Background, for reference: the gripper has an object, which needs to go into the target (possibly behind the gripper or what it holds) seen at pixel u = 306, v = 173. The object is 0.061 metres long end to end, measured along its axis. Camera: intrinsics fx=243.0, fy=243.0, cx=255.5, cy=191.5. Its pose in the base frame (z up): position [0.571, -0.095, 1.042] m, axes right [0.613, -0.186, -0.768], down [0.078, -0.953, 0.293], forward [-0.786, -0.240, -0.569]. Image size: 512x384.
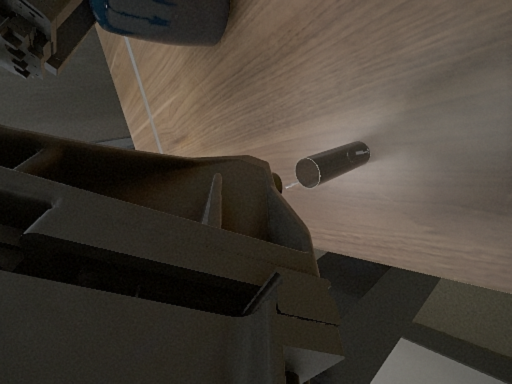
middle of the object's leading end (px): (272, 187)
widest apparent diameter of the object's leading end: 30 px
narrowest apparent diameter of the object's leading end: 19 px
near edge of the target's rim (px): (318, 169)
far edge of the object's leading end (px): (263, 190)
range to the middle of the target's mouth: 14.6 cm
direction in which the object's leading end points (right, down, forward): [0.80, -0.05, 0.59]
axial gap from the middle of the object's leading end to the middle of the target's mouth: 26 mm
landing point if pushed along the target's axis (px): (304, 174)

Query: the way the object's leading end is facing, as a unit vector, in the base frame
[0.02, -0.25, -0.97]

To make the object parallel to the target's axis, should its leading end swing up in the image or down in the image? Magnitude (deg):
up, 14 degrees

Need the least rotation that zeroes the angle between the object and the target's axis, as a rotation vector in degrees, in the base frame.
[14, 1, 0]

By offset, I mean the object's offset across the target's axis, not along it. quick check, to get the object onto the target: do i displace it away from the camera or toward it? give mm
toward the camera, 2 mm
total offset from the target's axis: 2 mm
